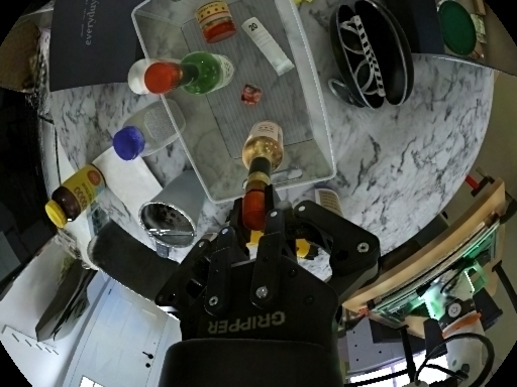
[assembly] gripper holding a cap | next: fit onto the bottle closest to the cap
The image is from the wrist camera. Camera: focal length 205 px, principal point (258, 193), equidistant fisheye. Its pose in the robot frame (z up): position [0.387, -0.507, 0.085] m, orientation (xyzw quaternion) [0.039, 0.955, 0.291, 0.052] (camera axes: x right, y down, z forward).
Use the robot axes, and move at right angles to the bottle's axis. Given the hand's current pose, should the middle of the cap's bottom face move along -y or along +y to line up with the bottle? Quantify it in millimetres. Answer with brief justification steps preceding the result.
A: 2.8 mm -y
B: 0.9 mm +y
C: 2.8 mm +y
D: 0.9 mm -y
Move right ≈ -0.6 mm, along [-0.97, 0.22, 0.00]
Move to the far side ≈ -2.8 mm, along [0.22, 0.97, 0.00]
y: -0.6 × 0.22 + -2.8 × 0.97 = -2.8 mm
So: A

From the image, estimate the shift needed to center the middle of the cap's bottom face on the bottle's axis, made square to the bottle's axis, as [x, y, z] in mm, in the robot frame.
[0.0, -2.9, 0.0]

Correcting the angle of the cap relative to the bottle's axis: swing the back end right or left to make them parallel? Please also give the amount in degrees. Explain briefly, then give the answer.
Leading end at (256, 202)
20 mm back along its center line: (256, 218)
If it were straight, that would be at (254, 218)
The difference has a component of 2.0 px right
At about 1.34 px/mm, that's 2.0 / 1.34 = 1.5 mm
Its back end leans asin(1.5 / 20) = 4° that way, so its leading end points left
So: Left, 4°

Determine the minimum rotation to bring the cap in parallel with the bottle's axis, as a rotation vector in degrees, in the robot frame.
[3, 4, 0]

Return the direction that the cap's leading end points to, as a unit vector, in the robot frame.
[0.07, -0.05, -1.00]
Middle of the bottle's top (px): (256, 197)
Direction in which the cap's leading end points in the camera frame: [0.01, -0.59, 0.81]
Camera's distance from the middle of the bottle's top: 16.9 cm
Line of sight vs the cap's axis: 39°
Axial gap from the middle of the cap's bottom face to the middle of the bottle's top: 2.0 mm
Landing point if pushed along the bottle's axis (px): (256, 200)
